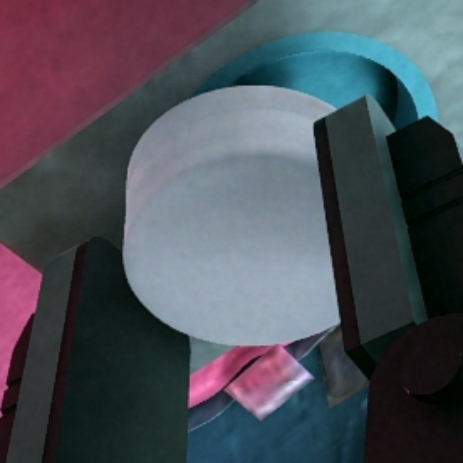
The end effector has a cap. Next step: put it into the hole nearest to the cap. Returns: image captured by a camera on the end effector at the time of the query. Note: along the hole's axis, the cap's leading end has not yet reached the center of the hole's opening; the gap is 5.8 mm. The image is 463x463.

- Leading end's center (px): (251, 185)
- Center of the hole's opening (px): (302, 158)
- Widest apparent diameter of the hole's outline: 247 px
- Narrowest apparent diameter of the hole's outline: 187 px
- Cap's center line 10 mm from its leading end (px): (254, 239)
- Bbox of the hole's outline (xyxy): [181, 50, 419, 250]
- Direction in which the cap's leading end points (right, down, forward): [-0.04, -0.73, 0.69]
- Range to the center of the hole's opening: 14.0 cm
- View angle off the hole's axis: 41 deg
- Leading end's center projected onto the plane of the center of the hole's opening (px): (241, 158)
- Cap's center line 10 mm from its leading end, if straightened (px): (270, 234)
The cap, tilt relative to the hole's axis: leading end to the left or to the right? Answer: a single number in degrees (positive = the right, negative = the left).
12
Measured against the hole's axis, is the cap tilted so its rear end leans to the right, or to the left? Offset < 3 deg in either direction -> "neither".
Left
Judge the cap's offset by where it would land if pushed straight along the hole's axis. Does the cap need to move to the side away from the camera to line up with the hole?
Yes
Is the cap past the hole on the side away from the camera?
No
